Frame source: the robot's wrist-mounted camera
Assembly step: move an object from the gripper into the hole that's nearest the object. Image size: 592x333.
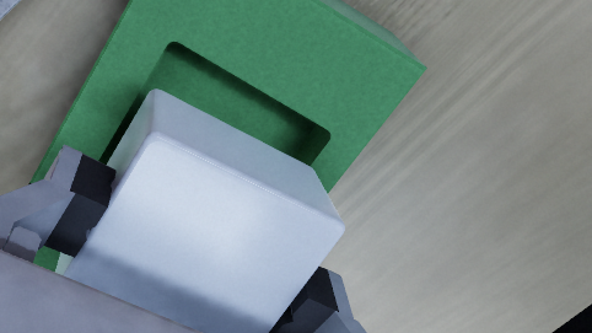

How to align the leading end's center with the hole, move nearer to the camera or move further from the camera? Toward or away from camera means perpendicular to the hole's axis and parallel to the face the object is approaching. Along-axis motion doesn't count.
nearer

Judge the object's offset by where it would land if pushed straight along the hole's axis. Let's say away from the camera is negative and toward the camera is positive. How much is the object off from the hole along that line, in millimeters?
-8.8 mm

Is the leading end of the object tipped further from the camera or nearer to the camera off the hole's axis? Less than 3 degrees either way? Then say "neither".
neither

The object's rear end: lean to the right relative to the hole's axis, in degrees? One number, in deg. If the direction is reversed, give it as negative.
8.0

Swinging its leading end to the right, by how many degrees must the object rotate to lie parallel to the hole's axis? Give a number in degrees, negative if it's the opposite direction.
8.0

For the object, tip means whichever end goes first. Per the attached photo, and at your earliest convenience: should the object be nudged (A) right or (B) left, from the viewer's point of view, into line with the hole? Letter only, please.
A

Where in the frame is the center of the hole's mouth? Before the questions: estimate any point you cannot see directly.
[205, 160]

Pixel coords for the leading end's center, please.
[190, 204]

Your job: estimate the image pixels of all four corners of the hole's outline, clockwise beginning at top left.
[171, 38], [334, 134], [235, 264], [84, 184]

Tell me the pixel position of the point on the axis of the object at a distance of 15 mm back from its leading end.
[193, 234]

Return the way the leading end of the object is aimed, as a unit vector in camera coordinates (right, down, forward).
[-0.10, -0.35, 0.93]

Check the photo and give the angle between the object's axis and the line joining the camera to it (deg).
32.3

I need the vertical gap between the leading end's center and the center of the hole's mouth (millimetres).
12.4

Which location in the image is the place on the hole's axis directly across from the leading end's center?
[203, 179]

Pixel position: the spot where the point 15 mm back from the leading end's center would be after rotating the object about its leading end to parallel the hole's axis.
[185, 234]
